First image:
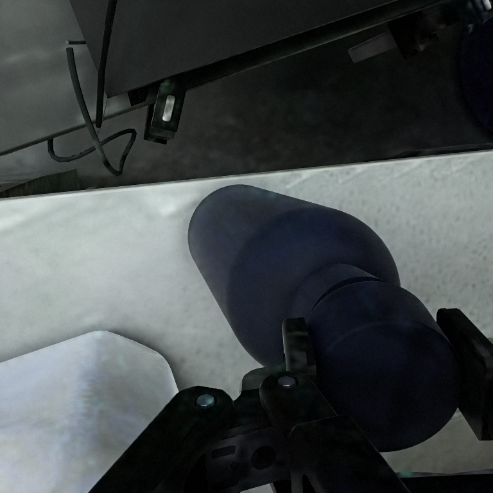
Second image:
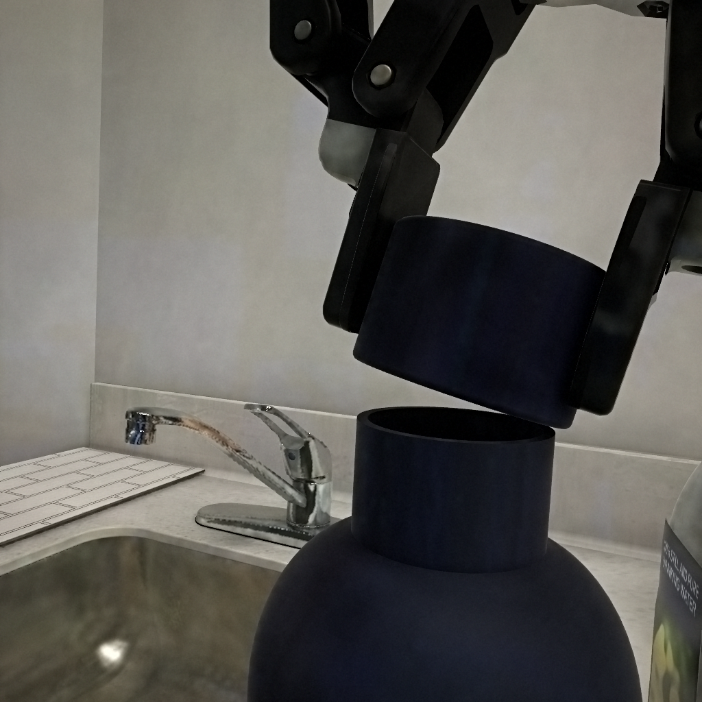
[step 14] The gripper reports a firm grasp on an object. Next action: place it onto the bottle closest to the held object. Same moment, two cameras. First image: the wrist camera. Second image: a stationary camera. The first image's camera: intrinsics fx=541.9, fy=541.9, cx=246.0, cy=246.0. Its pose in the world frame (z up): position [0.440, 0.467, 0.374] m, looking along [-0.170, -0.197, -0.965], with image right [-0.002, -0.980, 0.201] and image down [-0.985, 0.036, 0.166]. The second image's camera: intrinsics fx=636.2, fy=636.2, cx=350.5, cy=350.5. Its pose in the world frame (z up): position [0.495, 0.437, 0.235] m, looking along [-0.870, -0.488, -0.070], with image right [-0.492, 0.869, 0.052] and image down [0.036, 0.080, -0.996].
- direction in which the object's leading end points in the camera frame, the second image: [-0.31, 0.95, 0.03]
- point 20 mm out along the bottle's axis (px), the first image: (386, 352)
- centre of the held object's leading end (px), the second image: (457, 392)
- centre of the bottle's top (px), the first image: (359, 330)
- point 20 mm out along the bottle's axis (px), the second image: (460, 315)
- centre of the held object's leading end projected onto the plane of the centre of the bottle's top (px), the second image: (455, 420)
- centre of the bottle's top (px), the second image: (453, 422)
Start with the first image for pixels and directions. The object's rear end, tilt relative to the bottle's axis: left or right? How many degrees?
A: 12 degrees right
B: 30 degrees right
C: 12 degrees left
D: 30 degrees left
C
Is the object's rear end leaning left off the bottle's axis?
yes
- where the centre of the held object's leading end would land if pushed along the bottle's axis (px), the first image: (359, 335)
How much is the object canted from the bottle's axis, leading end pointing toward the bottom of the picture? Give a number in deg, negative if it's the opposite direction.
-9
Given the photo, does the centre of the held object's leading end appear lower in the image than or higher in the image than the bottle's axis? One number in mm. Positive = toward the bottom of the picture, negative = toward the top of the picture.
1.7
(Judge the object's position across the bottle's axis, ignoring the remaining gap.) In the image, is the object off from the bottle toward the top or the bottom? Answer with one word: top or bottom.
bottom
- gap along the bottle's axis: 5.5 mm
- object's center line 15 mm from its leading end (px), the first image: (376, 366)
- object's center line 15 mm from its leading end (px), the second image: (482, 316)
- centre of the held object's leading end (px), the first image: (366, 341)
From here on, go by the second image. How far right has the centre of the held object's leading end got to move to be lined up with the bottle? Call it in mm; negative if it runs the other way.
-0.2
